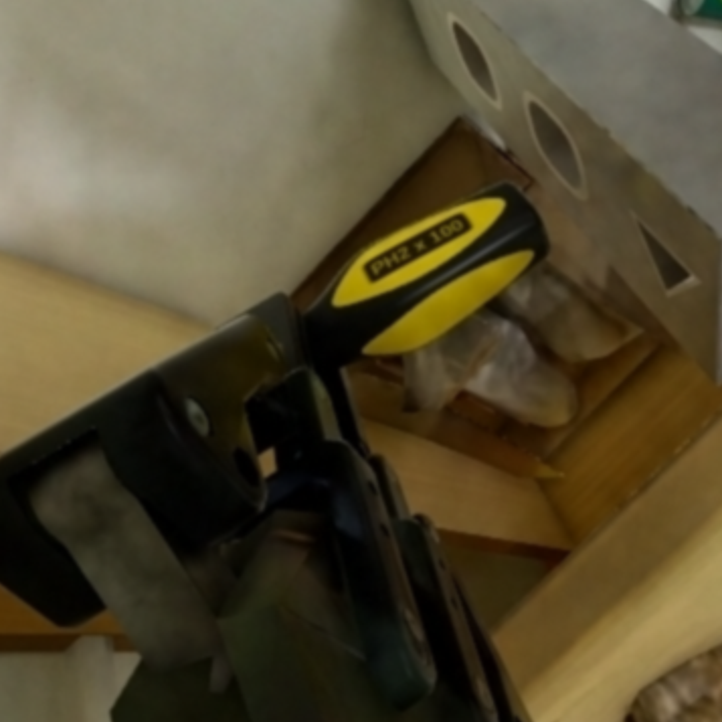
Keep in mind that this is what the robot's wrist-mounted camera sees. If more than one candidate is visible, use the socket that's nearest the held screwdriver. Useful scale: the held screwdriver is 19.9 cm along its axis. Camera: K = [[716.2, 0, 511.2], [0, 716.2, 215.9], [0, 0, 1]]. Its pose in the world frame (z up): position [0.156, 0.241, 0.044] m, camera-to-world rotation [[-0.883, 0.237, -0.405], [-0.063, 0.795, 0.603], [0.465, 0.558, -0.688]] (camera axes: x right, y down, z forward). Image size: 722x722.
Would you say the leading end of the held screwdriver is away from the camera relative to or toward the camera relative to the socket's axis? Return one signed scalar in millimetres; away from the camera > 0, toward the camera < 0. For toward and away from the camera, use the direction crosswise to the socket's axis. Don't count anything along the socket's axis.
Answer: -9
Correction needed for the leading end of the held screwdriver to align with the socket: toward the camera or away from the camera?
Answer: away
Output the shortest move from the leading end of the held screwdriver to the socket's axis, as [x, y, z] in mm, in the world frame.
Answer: [1.1, -3.1, -16.2]
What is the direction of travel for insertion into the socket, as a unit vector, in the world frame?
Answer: [-0.94, -0.34, 0.00]
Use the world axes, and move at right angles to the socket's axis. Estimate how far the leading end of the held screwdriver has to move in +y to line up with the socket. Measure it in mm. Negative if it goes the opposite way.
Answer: -3
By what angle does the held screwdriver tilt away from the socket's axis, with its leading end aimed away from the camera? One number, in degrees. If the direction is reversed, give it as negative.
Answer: -1
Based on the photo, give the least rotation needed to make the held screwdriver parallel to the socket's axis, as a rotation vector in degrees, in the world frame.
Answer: [0, 0, -1]
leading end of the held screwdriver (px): x=534, y=213
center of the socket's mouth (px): x=554, y=146
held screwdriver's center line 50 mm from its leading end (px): x=377, y=307
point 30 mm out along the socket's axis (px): x=467, y=196
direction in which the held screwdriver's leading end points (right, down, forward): [0.85, -0.50, 0.16]
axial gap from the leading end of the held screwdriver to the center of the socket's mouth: 17 mm
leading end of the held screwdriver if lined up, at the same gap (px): x=505, y=174
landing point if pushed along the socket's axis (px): x=586, y=183
